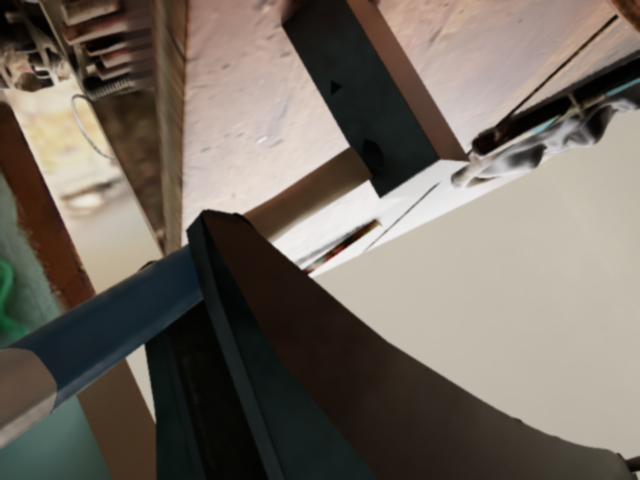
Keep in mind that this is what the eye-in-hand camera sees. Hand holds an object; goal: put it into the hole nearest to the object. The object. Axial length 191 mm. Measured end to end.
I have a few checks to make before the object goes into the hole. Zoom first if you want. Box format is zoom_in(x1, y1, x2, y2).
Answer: zoom_in(290, 90, 400, 200)
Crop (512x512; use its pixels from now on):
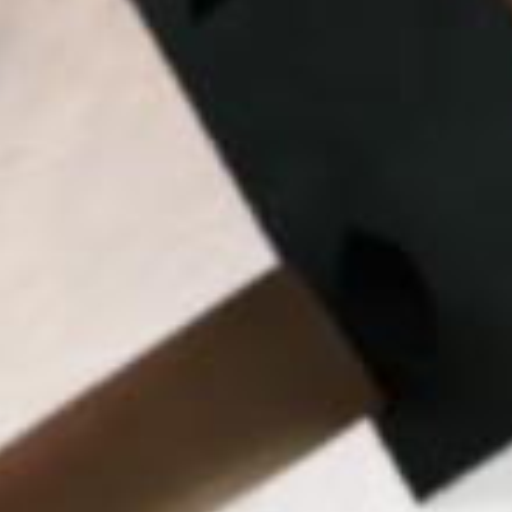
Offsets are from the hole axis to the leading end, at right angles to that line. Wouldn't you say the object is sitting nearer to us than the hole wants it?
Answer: No
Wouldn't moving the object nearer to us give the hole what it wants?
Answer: Yes
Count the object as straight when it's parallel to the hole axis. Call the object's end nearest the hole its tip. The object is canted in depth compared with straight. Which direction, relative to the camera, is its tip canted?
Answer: Away from the camera
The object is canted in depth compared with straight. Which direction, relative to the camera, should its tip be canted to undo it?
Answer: Toward the camera
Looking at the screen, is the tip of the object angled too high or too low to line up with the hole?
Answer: Too high
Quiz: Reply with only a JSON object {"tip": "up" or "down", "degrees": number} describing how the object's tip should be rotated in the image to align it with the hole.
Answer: {"tip": "down", "degrees": 11}
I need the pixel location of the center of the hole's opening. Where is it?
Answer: (388, 300)
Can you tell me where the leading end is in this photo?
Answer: (335, 331)
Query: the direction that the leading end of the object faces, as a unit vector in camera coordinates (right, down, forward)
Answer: [0.34, -0.30, 0.89]
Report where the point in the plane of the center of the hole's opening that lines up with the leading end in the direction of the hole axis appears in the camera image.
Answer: (345, 332)
